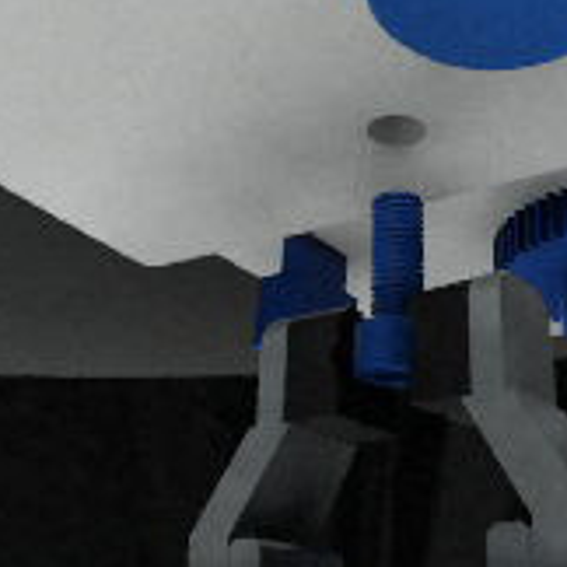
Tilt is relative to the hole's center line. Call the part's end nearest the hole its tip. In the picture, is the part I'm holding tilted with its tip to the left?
Yes
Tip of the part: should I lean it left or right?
Right.
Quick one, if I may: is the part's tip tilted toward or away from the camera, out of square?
Toward
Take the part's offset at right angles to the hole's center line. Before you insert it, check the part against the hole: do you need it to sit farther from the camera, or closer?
Closer
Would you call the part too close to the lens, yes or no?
No
